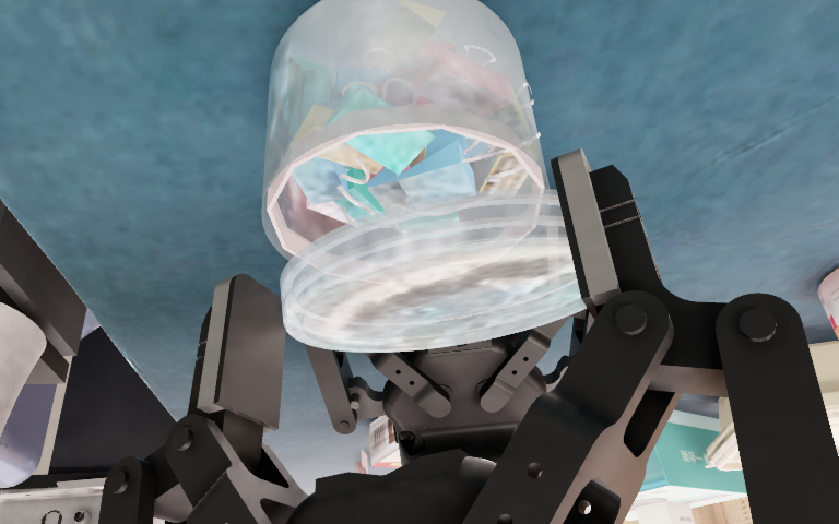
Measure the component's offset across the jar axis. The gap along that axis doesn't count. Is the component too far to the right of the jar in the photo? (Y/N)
Y
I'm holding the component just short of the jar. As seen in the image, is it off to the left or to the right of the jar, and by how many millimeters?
To the right, 12.7 mm
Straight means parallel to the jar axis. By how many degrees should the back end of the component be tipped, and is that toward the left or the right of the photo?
4°, toward the left.
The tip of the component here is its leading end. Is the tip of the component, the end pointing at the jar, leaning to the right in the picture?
No
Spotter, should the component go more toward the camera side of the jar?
No
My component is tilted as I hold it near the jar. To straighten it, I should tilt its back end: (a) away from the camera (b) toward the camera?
b
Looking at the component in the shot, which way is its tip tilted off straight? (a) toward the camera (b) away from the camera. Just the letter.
a
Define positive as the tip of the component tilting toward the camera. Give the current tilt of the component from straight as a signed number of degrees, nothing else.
10
